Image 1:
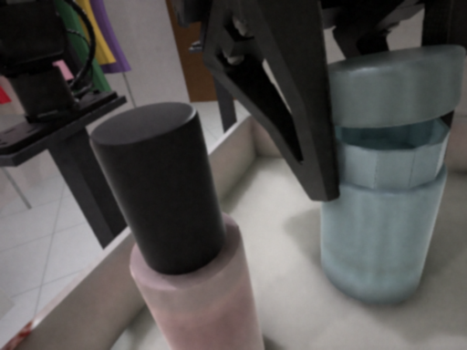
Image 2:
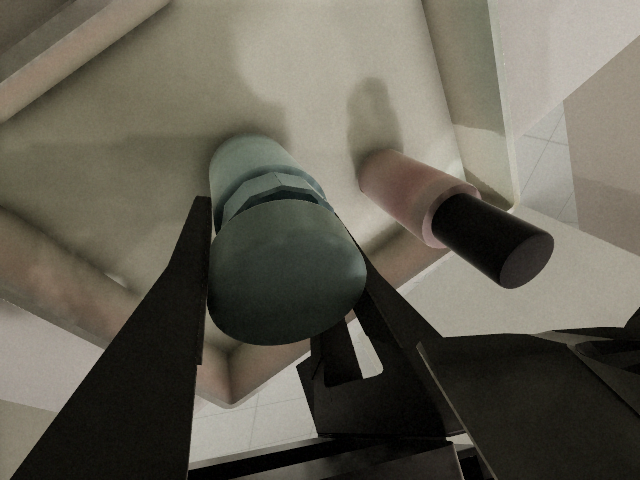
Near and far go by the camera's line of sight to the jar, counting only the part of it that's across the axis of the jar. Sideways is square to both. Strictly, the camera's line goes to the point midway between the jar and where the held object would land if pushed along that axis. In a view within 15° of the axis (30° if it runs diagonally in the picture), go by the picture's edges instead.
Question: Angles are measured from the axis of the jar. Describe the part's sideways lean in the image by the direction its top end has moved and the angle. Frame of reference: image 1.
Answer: Left, 6°
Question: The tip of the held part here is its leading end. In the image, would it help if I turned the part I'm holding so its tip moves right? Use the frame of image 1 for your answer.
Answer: No
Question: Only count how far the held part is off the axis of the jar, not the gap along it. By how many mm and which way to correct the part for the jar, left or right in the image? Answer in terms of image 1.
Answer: 1.3 mm right
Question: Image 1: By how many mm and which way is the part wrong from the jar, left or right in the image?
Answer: 1.3 mm left
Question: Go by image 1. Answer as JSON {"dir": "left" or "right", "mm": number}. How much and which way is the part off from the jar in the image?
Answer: {"dir": "left", "mm": 1.3}
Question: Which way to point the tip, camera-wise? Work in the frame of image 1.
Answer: Away from the camera.
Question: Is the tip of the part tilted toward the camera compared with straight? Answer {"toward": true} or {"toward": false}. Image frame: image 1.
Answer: {"toward": true}
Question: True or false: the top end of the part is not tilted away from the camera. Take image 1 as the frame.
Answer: False
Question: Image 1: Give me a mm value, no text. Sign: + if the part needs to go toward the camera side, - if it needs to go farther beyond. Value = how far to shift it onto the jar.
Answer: 3.4
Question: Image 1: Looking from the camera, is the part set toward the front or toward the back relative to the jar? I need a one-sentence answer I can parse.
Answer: It is set toward the back.
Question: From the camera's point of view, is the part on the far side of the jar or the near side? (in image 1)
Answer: The far side
